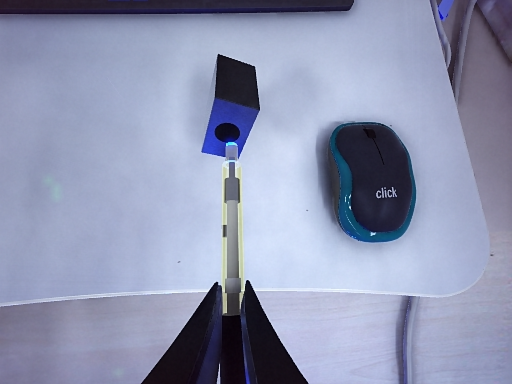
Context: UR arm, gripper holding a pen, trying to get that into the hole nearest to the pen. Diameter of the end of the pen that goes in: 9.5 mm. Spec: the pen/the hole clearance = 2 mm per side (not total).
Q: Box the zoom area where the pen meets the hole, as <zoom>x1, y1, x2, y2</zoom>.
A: <zoom>180, 100, 280, 200</zoom>
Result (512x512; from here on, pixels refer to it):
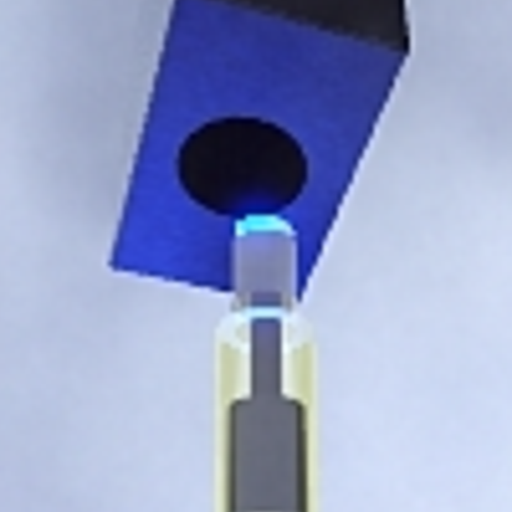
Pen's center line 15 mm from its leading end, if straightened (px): [264, 344]
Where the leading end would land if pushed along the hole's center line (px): [264, 176]
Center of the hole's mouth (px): [242, 169]
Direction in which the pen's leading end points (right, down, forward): [-0.05, -0.93, 0.36]

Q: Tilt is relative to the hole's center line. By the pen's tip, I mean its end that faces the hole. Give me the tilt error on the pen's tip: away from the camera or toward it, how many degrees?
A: Toward the camera, 14°

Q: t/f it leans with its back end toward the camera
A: false
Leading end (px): [264, 232]
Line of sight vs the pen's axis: 58°
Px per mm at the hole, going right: 9.6

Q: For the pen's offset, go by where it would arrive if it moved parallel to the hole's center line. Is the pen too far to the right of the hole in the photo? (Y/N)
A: Y

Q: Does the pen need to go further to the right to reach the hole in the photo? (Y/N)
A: N
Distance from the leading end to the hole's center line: 2 mm
